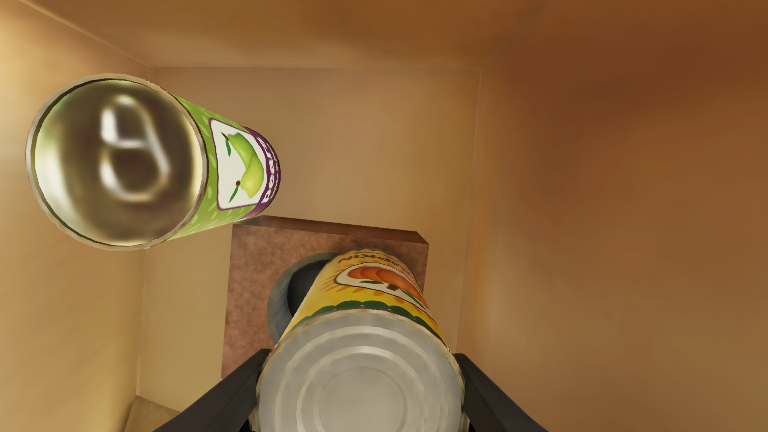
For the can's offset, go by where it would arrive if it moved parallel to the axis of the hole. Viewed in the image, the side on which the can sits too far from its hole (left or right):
Right
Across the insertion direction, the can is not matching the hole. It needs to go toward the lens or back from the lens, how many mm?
Back from the lens, 9.8 mm.
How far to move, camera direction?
9.8 mm away from the camera.
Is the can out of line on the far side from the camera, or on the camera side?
On the camera side, 9.8 mm.
